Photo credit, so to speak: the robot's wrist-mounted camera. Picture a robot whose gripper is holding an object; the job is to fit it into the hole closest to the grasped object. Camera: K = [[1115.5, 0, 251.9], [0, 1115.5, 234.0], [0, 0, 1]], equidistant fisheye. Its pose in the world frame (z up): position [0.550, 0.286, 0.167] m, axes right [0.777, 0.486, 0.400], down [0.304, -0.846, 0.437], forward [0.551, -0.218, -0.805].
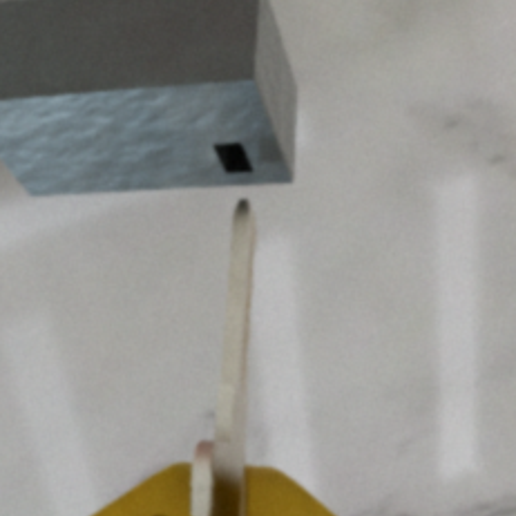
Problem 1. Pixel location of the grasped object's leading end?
[246, 204]
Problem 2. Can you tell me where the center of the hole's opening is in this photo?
[233, 158]
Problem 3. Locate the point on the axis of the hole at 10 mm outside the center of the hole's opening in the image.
[228, 232]
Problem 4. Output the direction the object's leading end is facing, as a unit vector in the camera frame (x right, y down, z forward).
[0.06, -0.92, 0.38]
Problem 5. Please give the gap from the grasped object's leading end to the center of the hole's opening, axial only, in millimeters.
5.0
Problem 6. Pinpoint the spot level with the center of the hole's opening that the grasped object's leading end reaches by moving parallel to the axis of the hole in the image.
[248, 169]
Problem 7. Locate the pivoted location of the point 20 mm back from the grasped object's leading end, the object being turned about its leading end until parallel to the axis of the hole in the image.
[236, 360]
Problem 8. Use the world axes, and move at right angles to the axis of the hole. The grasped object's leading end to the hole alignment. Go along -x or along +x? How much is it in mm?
3.0 mm -x
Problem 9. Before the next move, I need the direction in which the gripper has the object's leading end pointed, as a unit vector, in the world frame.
[-0.03, 0.73, -0.68]
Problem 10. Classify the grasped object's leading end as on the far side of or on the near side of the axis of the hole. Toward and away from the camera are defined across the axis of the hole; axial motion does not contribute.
Far side
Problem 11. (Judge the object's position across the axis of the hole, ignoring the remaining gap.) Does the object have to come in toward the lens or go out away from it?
in
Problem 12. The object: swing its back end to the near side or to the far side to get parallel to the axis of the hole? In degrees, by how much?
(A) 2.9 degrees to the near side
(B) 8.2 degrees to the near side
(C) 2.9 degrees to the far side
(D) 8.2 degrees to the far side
A
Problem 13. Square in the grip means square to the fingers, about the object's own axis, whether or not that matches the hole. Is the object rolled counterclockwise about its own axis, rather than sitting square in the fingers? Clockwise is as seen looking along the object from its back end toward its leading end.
Yes
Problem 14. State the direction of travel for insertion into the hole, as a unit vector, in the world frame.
[0.00, 0.70, -0.71]
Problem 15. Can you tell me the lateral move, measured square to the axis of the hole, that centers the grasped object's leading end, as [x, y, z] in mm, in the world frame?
[-3.0, 0.6, 0.6]
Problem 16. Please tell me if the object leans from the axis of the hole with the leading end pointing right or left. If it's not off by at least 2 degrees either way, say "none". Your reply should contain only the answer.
none
